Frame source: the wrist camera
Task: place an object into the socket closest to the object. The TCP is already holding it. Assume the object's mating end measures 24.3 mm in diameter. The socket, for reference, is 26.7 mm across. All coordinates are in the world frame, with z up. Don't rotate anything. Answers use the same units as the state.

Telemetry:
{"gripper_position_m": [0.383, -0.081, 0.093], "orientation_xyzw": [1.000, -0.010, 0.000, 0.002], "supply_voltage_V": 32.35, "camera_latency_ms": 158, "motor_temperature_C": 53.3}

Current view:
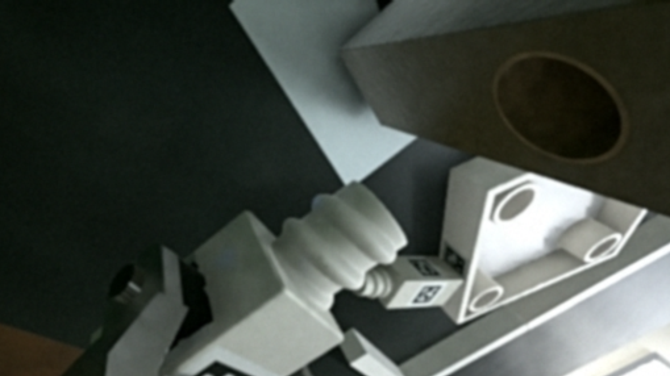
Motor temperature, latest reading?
53.3 C
